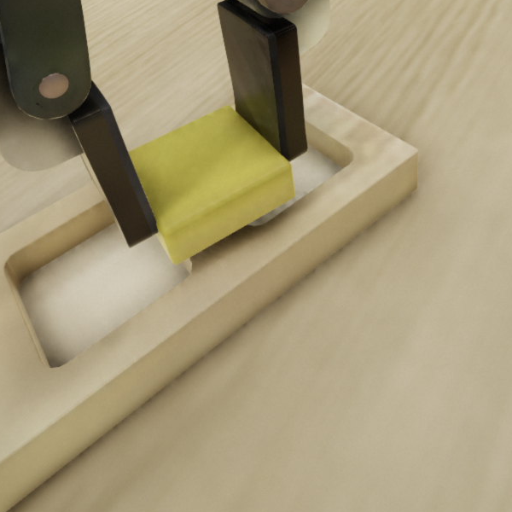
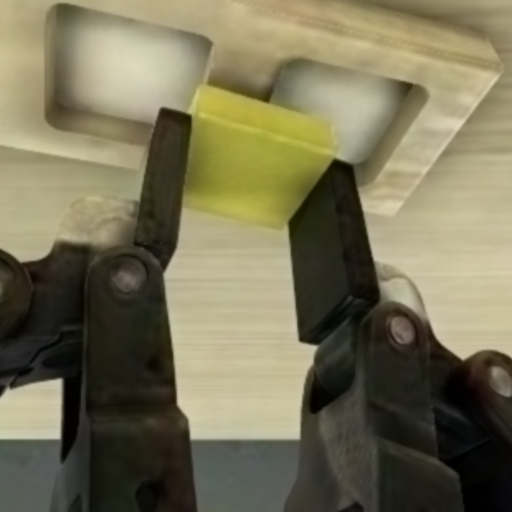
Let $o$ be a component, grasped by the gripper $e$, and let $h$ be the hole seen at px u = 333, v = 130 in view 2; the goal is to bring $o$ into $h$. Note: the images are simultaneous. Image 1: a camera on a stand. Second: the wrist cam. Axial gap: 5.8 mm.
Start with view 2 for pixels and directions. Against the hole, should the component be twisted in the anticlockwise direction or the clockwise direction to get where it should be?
anticlockwise
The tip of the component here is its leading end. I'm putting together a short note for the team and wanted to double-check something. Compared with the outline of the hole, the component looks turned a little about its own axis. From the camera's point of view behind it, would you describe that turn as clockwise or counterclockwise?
Clockwise
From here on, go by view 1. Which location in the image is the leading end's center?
(208, 192)
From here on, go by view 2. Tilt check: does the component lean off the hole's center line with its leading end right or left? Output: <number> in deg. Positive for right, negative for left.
0
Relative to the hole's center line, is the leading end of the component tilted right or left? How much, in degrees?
0°
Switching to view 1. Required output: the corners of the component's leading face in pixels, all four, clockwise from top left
(127, 188), (235, 134), (297, 198), (174, 268)
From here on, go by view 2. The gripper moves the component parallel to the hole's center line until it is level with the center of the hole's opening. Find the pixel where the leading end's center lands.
(244, 129)
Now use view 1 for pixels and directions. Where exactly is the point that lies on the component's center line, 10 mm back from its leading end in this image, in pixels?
(200, 162)
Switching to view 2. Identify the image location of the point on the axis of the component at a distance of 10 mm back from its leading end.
(244, 177)
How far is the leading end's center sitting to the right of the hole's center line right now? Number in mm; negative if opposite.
-21.5
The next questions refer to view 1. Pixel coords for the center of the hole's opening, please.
(265, 156)
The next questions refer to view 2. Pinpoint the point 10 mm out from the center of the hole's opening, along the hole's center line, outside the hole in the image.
(338, 159)
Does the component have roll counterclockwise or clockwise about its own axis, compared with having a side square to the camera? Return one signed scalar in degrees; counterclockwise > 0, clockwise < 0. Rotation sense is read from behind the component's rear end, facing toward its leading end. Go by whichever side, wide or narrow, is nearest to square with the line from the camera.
-22
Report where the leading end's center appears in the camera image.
(244, 146)
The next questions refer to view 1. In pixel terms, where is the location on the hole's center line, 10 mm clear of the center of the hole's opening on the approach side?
(260, 128)
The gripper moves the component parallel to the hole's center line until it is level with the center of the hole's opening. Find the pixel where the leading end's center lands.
(213, 209)
